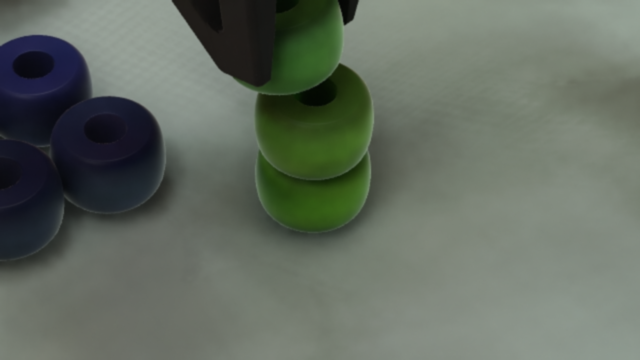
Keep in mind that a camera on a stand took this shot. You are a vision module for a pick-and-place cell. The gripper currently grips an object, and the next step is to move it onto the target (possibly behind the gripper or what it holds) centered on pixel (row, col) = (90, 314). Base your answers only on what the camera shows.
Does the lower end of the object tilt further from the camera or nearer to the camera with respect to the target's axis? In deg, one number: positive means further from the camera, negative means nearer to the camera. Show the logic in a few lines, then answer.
If it were straight, the object would be seen about 48° from end-on
It's seen about 52° from end-on
Its rear end leans 52 - 48 = 4° further from the camera, so its lower end points nearer to the camera
=> -4
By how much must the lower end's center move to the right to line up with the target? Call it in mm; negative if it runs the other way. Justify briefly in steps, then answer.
Lower end at (284,63), target at (314,90)
Gap along the axis ≈ 8.6 mm
Pushed straight on, it lands at (284,90)
Its miss has a component of 30.2 px to the left
Scale that way ≈ 4.24 px/mm
Offset = 30.2 / 4.24 = 7.1 mm
=> 7.1
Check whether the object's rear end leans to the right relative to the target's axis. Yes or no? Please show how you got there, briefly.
Lower end at (284,63)
10 mm back along its center line: (280,29)
If it were straight, that would be at (285,30)
The difference has a component of 5.2 px to the left
At about 4.4 px/mm, that's 5.2 / 4.4 = 1.2 mm
Its rear end leans asin(1.2 / 10) = 7° that way, so its lower end points to the right
=> No
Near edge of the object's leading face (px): (283,99)
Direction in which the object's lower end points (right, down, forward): [0.09, 0.73, 0.67]
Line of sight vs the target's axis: 47°
